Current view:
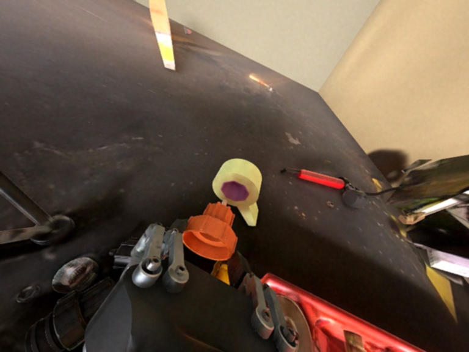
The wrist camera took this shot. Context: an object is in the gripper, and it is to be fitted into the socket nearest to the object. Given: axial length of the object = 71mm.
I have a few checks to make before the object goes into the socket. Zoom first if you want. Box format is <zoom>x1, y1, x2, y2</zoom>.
<zoom>180, 160, 280, 260</zoom>
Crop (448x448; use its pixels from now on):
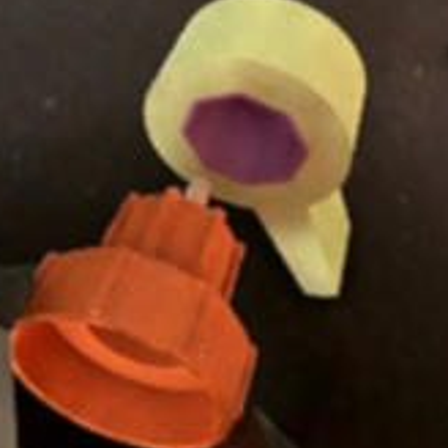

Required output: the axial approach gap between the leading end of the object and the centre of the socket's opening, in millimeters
18.5

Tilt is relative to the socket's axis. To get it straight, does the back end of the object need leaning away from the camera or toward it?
Away from the camera

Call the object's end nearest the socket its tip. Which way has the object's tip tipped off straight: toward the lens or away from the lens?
Away from the lens, by 4°.

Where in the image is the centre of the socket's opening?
(243, 142)

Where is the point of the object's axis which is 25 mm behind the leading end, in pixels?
(177, 241)

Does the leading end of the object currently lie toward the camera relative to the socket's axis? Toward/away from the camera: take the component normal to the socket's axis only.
No

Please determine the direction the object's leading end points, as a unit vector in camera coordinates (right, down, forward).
[0.26, -0.57, 0.78]

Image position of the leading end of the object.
(202, 183)

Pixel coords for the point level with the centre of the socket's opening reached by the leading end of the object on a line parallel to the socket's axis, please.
(218, 143)

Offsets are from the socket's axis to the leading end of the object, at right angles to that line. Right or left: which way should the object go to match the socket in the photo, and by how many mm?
Right, 8.1 mm

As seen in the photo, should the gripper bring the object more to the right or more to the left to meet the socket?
It should bring it more to the right.
